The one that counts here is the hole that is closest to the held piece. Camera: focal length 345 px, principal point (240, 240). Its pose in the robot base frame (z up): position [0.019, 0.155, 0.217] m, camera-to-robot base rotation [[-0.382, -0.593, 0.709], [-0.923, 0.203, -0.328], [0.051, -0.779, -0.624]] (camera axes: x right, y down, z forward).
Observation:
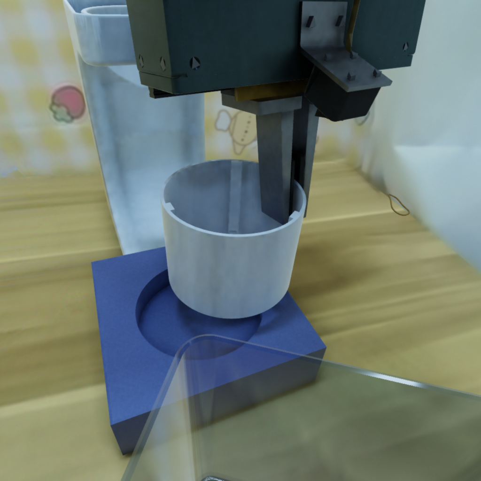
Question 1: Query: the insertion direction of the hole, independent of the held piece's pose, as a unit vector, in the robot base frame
[0.00, 0.00, -1.00]

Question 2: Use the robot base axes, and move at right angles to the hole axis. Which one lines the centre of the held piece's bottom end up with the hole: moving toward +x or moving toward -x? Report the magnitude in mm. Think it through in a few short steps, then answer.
Move to the right ≈ -19.7 mm, along [-0.33, -0.94, 0.00]
Move away from the viewer ≈ -16.5 mm, along [0.94, -0.33, 0.00]
x: -19.7 × -0.33 + -16.5 × 0.94 = -9.0 mm
Answer: -x, 9.0 mm

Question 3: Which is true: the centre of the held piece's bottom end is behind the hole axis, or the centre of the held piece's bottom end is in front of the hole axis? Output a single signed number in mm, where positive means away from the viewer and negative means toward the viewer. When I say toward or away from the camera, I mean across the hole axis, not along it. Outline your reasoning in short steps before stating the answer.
Bottom at (229, 269), hole at (200, 303)
Gap along the axis ≈ 15.3 mm
Pushed straight in, it lands at (229, 285)
Its miss has a component of 17.9 px away from the viewer
Scale that way ≈ 1.08 px/mm
Offset = 17.9 / 1.08 = 16.6 mm
Answer: +16.6

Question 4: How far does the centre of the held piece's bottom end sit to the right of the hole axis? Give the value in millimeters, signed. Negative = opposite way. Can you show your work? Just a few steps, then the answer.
Bottom at (229, 269), hole at (200, 303)
Gap along the axis ≈ 15.3 mm
Pushed straight in, it lands at (229, 285)
Its miss has a component of 28.6 px to the right
Scale that way ≈ 1.45 px/mm
Offset = 28.6 / 1.45 = 19.7 mm
Answer: +19.7

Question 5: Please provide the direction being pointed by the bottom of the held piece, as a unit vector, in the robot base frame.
[0.01, 0.00, -1.00]

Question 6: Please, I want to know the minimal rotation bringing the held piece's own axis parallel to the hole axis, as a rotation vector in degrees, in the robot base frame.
[0, 1, 0]

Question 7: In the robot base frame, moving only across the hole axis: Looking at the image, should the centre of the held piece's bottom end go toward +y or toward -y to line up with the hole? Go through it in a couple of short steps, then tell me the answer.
Move to the right ≈ -19.7 mm, along [-0.33, -0.94, 0.00]
Move away from the viewer ≈ -16.5 mm, along [0.94, -0.33, 0.00]
y: -19.7 × -0.94 + -16.5 × -0.33 = 24.0 mm
Answer: +y

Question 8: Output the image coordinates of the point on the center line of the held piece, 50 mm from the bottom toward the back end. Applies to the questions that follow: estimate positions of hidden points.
(233, 209)

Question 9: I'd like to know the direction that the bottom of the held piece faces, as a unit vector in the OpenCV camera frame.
[-0.06, 0.77, 0.63]

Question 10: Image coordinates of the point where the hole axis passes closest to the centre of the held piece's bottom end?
(200, 287)
